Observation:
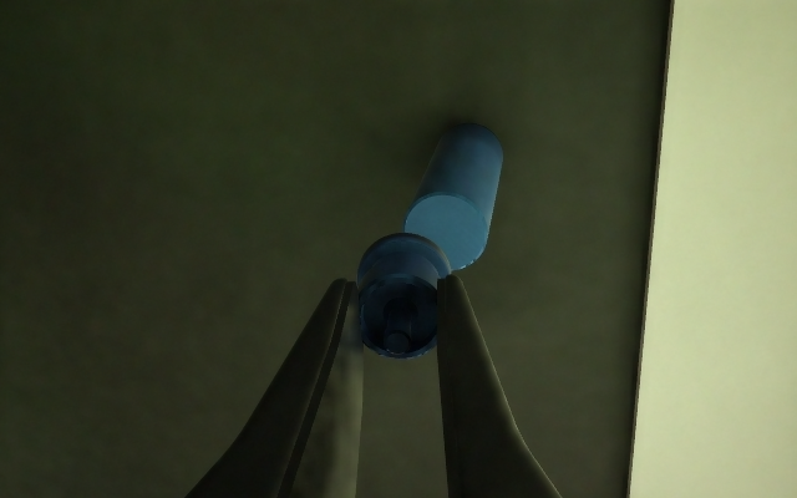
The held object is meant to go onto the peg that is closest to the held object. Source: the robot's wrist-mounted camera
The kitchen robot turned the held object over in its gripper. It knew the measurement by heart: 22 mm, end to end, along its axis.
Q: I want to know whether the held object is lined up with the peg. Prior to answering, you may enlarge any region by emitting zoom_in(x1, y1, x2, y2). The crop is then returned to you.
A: zoom_in(290, 100, 630, 440)
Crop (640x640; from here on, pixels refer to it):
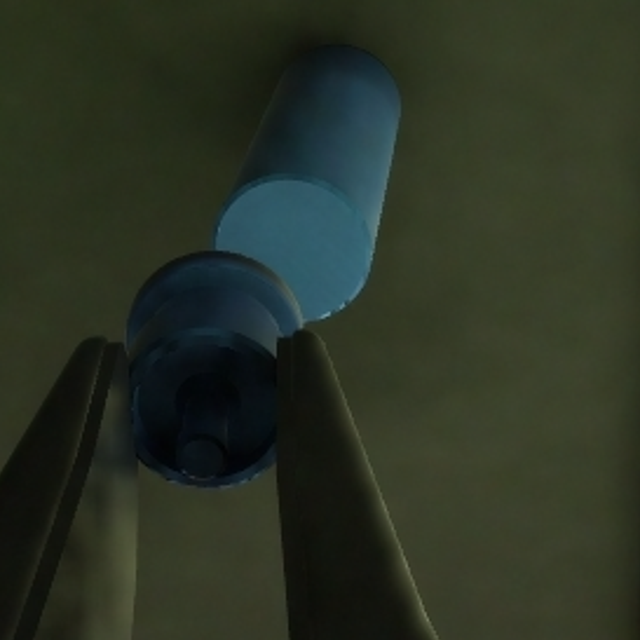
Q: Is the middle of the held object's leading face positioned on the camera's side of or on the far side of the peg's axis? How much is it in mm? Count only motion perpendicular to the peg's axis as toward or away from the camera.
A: 3.3 mm to the camera's side
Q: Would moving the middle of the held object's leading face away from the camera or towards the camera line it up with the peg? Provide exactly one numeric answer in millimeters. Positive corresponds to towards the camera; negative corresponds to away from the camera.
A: -3.3
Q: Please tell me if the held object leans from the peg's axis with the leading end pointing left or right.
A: left
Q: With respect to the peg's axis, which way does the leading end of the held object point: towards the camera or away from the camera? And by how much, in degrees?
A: 4 degrees away
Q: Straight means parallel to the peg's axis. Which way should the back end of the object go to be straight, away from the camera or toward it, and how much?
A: Away from the camera, 4 degrees.
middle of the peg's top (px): (290, 251)
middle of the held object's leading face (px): (215, 330)
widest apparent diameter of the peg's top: 162 px
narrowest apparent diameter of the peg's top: 148 px
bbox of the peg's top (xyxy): [210, 175, 371, 324]
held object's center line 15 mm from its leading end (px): (206, 412)
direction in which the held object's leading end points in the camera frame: [0.05, -0.37, 0.93]
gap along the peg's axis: 28.1 mm
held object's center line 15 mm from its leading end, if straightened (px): (181, 417)
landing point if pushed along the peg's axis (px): (262, 208)
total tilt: 7 degrees
